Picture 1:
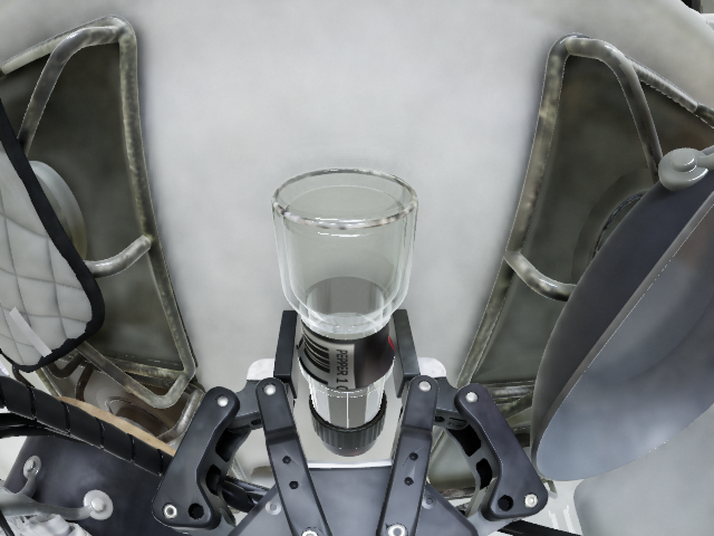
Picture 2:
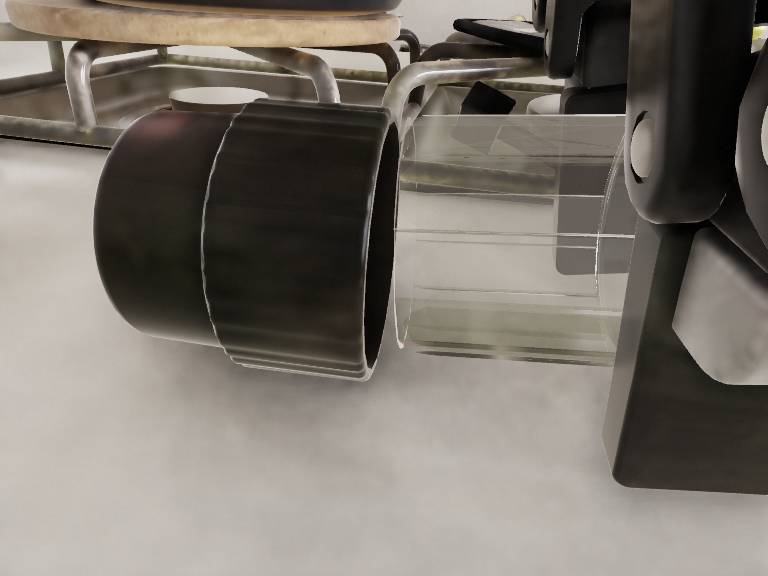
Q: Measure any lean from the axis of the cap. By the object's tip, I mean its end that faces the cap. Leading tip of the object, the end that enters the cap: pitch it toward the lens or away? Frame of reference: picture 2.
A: Toward the lens
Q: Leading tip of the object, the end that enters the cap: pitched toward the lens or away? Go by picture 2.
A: Away
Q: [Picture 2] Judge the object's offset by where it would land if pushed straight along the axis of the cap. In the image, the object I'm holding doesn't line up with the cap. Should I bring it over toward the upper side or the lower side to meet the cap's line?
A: lower
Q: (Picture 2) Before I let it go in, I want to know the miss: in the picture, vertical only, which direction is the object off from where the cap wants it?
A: Up
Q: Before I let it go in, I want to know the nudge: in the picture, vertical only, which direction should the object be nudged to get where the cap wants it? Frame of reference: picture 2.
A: Down
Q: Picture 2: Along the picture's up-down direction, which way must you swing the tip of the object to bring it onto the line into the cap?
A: Upward
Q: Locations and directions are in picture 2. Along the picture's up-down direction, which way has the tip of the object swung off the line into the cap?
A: Downward
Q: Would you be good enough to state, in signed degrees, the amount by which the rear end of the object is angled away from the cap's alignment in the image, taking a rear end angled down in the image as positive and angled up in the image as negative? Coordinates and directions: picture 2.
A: -3°
